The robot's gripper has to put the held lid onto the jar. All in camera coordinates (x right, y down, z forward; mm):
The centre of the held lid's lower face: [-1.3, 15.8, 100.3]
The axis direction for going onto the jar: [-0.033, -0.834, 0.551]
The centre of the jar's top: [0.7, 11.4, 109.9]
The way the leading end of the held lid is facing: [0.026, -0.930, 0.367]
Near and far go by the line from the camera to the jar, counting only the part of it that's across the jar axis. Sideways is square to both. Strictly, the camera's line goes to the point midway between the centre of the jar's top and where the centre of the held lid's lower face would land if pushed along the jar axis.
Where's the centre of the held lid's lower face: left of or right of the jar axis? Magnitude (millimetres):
left, 2.2 mm

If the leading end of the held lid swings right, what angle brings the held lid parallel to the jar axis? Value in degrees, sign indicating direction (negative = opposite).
-3

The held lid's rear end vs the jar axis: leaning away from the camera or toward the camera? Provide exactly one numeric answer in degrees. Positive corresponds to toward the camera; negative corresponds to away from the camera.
-12

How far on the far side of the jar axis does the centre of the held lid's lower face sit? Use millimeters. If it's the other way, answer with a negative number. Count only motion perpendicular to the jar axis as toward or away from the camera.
-5.6
